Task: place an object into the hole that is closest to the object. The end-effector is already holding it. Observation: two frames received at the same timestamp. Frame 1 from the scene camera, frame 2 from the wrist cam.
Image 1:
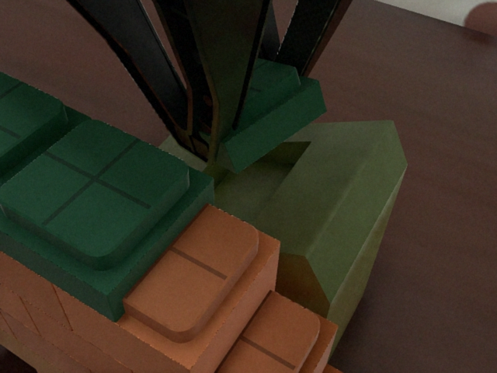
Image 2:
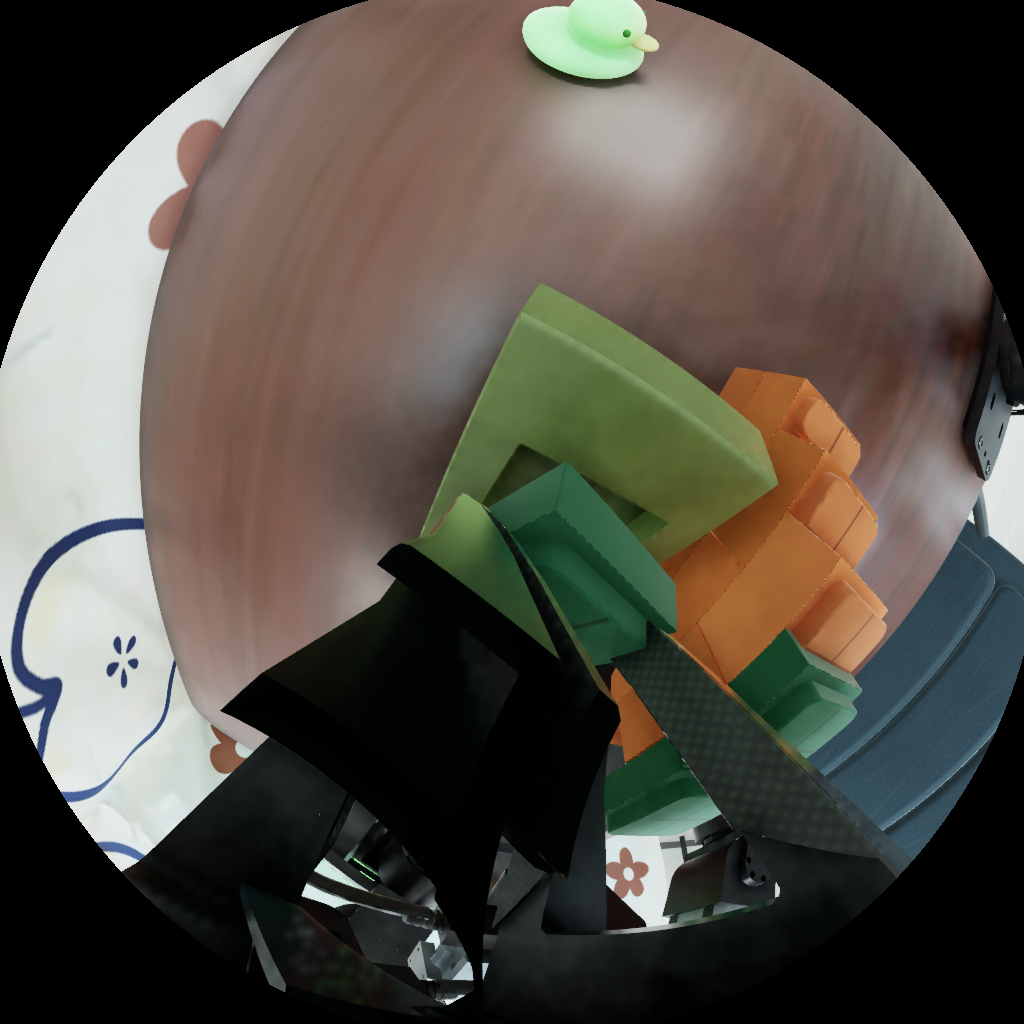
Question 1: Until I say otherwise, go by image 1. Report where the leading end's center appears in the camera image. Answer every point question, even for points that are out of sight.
(249,127)
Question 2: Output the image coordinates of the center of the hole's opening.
(238,177)
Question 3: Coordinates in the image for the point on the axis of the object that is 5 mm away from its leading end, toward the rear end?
(243,112)
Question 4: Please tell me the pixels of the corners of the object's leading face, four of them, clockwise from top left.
(177,142), (259,90), (327,111), (236,174)
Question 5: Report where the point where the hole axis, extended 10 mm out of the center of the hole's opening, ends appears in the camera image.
(224,151)
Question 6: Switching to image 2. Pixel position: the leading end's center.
(553,563)
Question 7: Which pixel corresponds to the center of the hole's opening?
(557,528)
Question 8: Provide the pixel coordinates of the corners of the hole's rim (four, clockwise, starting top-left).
(519,442), (669,523), (581,583), (463,531)
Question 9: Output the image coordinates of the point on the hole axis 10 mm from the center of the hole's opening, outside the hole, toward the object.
(549,566)
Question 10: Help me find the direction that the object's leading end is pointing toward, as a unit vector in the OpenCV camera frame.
[0.25, -0.69, 0.68]
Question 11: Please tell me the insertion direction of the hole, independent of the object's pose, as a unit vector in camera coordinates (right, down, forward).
[0.24, -0.76, 0.60]
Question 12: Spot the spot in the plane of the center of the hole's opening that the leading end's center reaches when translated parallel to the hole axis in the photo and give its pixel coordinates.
(567,496)
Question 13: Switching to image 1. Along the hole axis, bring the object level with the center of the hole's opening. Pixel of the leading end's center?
(271,170)
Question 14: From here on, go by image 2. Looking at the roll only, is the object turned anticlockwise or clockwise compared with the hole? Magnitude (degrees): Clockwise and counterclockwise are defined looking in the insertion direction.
20 degrees clockwise
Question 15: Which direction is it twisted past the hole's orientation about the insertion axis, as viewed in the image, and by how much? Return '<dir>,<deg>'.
clockwise,20
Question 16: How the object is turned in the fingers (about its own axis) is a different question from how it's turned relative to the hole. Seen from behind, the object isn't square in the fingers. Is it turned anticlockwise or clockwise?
clockwise
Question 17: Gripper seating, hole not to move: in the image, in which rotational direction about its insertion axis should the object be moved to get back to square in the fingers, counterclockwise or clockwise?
Counterclockwise
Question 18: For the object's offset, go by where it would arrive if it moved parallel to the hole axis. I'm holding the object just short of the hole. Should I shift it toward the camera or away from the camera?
I should shift it away from the camera.
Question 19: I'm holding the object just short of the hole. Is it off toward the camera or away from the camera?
It's off toward the camera.
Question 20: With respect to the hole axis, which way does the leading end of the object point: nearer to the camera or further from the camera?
Further
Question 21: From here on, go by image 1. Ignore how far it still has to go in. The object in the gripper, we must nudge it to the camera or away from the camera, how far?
Away from the camera, 5.4 mm.
